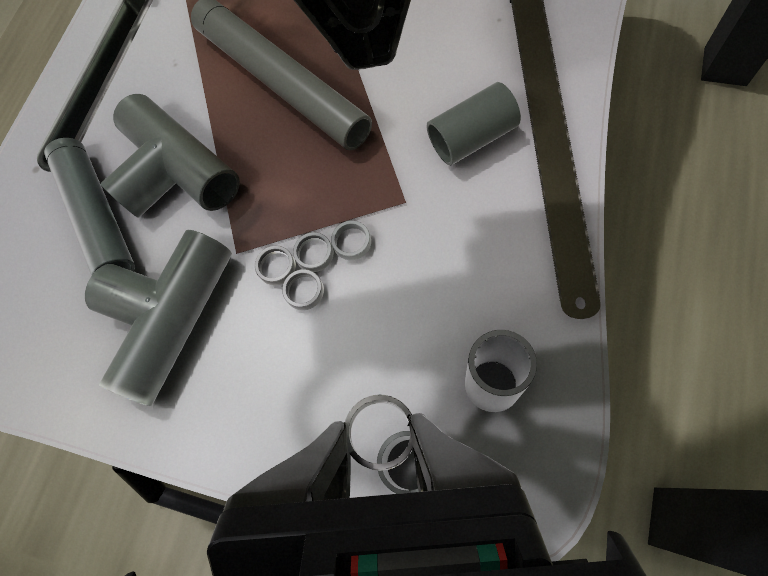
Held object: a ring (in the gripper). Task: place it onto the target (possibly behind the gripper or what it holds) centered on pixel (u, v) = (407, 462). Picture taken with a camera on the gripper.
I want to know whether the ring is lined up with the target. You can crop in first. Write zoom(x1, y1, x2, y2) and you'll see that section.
zoom(280, 360, 450, 530)
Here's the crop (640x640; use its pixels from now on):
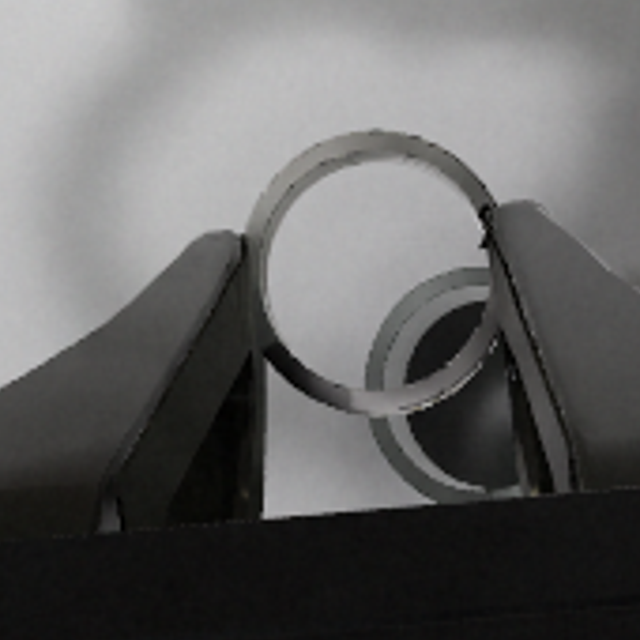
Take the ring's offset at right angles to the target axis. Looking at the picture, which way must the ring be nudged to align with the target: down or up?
Down
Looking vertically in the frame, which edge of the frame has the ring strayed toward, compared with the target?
The top edge
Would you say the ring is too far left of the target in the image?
Yes
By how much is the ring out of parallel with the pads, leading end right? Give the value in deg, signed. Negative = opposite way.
-0.1
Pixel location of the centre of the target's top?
x=479, y=386
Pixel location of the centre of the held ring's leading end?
x=378, y=275
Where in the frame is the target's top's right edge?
x=598, y=386
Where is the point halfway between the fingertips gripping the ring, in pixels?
x=377, y=268
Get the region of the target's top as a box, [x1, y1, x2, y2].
[364, 266, 597, 512]
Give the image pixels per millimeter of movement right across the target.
9.0
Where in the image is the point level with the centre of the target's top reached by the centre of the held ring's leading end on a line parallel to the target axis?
x=412, y=299
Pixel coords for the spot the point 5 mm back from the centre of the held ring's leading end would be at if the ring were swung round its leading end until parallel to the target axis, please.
x=372, y=271
